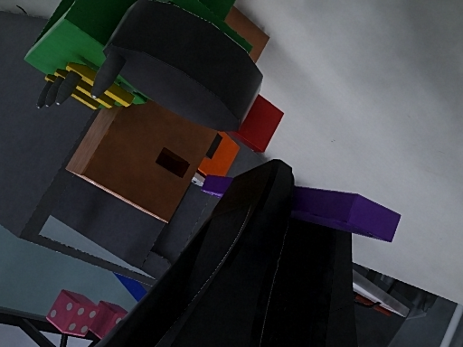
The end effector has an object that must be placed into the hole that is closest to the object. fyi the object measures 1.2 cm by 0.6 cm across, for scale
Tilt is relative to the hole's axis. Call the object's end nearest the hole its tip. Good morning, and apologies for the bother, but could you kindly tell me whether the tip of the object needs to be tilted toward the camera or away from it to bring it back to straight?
Toward
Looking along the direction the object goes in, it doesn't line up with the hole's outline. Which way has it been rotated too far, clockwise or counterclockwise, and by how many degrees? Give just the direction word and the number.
counterclockwise 7
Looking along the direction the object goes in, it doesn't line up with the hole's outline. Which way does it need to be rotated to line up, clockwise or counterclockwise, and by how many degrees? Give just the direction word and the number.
clockwise 7
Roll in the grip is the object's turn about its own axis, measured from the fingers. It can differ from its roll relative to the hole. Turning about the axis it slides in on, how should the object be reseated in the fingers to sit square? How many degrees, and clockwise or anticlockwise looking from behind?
8 degrees clockwise
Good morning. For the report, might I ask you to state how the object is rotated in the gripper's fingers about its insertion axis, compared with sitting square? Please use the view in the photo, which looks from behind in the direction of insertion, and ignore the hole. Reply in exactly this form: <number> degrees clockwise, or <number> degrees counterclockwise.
8 degrees counterclockwise
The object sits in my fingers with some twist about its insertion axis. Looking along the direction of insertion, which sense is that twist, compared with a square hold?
Counterclockwise
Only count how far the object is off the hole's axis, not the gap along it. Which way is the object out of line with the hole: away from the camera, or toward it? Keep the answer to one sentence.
It is out of line away from the camera.
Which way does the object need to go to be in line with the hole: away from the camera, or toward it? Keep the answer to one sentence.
It needs to go toward the camera.
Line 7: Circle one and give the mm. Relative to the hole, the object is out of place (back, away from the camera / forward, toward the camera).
Back, away from the camera, 12 mm
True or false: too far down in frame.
True
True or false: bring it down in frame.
False
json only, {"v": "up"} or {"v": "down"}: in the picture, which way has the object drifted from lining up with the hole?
{"v": "down"}
